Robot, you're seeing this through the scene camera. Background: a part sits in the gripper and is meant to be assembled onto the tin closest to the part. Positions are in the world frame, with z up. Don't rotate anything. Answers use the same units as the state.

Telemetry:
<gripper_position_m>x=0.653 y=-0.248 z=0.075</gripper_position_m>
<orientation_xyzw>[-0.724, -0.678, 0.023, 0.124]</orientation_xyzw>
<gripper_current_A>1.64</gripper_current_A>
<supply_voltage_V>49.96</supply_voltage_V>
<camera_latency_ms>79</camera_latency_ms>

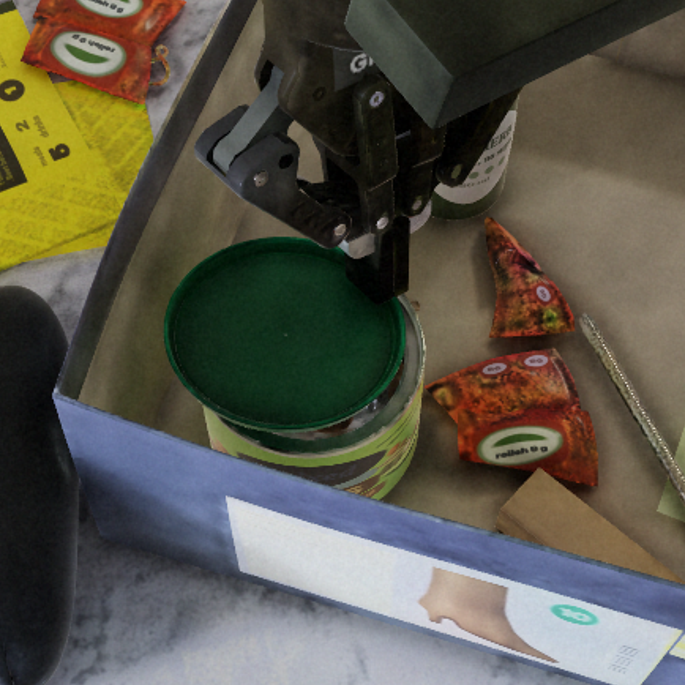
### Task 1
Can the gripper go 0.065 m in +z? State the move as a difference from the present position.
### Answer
x=0.000 y=0.000 z=0.065
